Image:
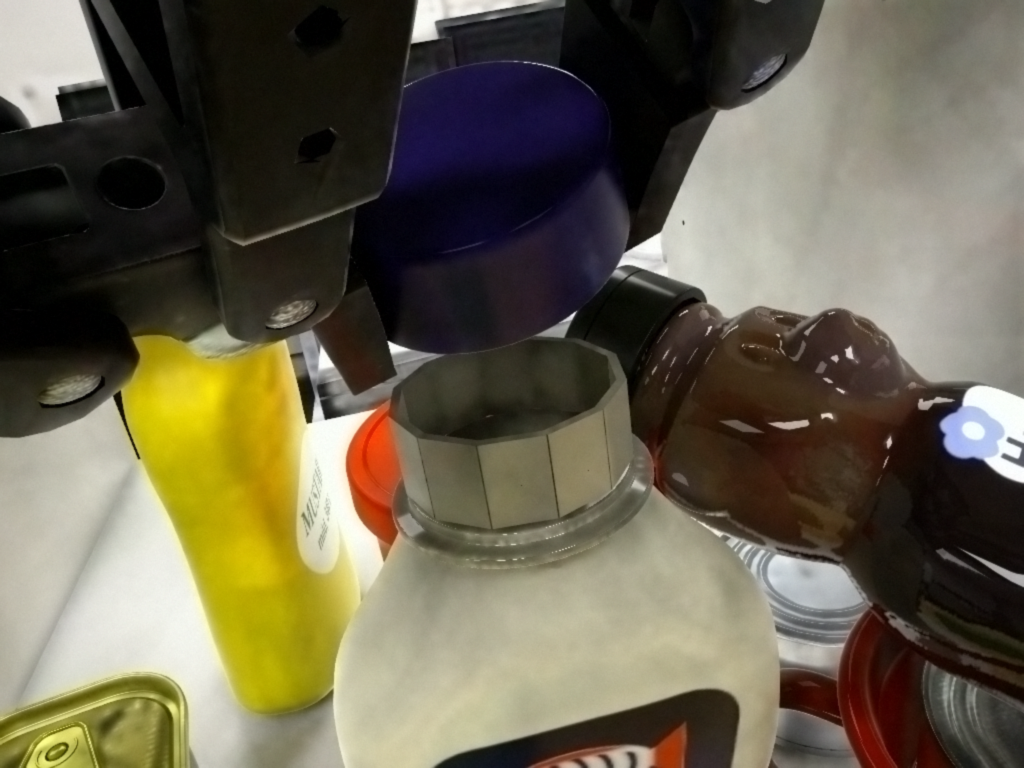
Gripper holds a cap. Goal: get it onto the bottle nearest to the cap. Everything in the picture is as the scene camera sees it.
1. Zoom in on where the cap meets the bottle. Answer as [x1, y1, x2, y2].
[250, 0, 820, 570]
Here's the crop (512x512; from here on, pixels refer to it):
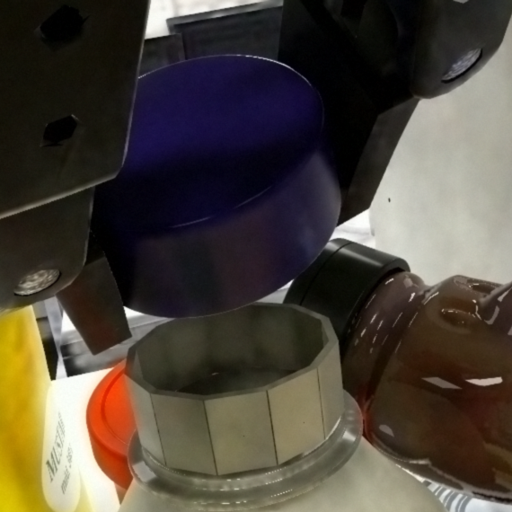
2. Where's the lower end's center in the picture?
(212, 221)
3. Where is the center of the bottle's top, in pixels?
(229, 344)
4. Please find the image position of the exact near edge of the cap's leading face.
(235, 312)
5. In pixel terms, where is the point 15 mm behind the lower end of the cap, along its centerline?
(186, 141)
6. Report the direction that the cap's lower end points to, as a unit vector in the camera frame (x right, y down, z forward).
[0.22, 0.63, 0.74]
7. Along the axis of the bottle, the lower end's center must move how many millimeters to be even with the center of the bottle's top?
19.7 mm
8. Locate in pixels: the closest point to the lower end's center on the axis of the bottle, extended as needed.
(210, 228)
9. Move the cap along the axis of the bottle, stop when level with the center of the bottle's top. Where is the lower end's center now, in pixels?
(231, 334)
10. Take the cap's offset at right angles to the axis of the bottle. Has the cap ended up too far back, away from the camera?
Yes
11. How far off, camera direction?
3.5 mm too far from the camera.
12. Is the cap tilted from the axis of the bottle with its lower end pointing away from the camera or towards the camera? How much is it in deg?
Away, 23°
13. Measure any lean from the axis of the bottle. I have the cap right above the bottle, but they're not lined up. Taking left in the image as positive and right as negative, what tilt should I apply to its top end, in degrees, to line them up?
-7°
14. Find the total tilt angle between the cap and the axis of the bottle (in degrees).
24°
